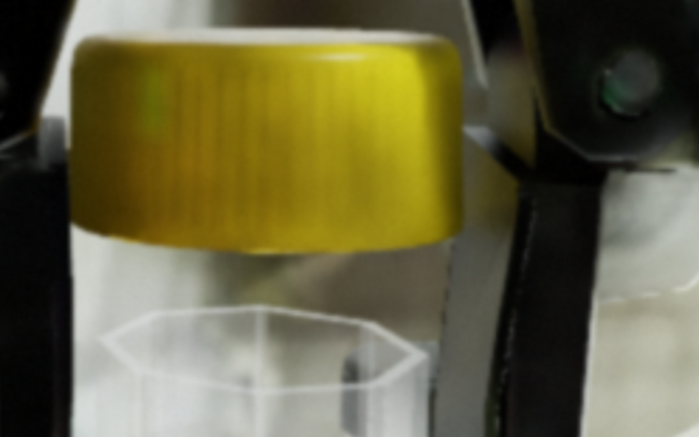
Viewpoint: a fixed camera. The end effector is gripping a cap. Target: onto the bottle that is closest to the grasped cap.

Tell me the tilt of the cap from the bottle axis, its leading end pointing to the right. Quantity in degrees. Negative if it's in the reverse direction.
1

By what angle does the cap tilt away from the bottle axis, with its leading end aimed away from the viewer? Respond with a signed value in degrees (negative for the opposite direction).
-3

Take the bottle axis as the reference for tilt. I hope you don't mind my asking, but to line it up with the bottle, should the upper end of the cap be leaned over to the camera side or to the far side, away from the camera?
Camera side
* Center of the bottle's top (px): (260, 345)
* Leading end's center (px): (261, 222)
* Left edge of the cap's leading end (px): (69, 218)
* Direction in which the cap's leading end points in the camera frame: [0.00, 1.00, 0.03]
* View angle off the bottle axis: 75°
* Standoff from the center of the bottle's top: 11.1 mm
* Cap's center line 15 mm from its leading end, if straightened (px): (264, 57)
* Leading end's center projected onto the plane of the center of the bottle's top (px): (259, 343)
